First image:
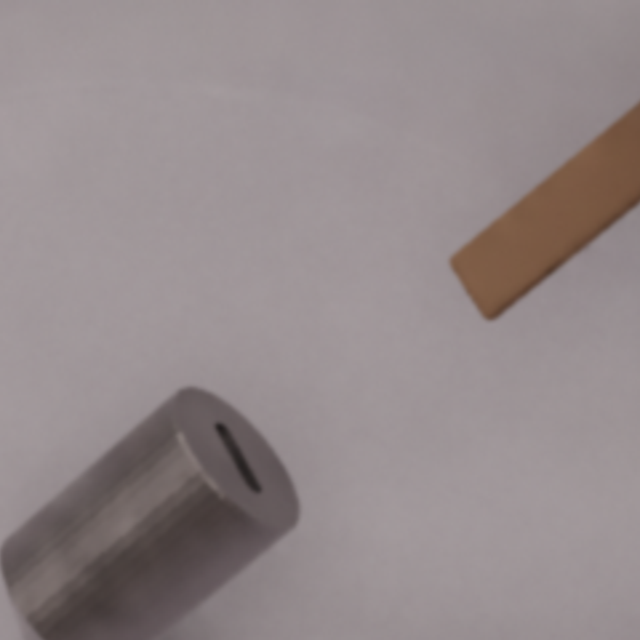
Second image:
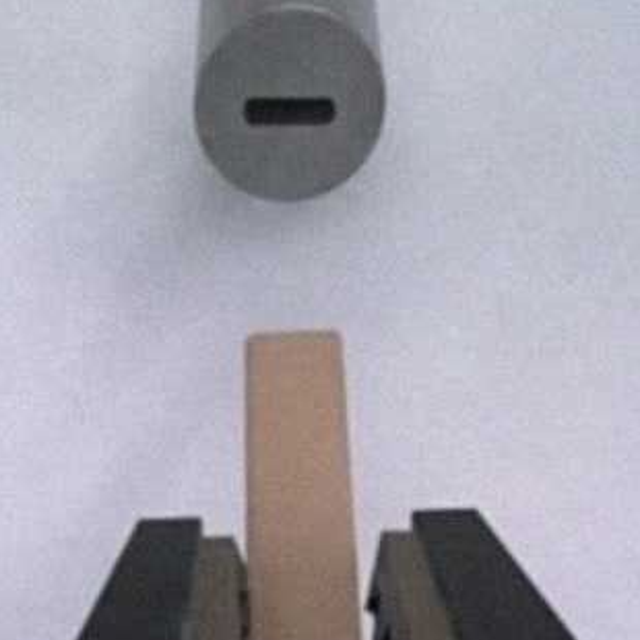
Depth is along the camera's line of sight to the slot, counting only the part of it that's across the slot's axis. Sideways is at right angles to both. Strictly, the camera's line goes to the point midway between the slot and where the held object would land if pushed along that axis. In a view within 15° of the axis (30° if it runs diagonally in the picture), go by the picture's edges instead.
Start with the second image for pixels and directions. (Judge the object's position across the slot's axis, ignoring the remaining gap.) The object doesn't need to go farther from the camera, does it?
No, it doesn't.
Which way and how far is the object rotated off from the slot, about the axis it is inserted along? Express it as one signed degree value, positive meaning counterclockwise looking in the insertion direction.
+2°
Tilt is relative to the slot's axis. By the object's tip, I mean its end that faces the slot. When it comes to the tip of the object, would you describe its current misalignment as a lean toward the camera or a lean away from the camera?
Toward
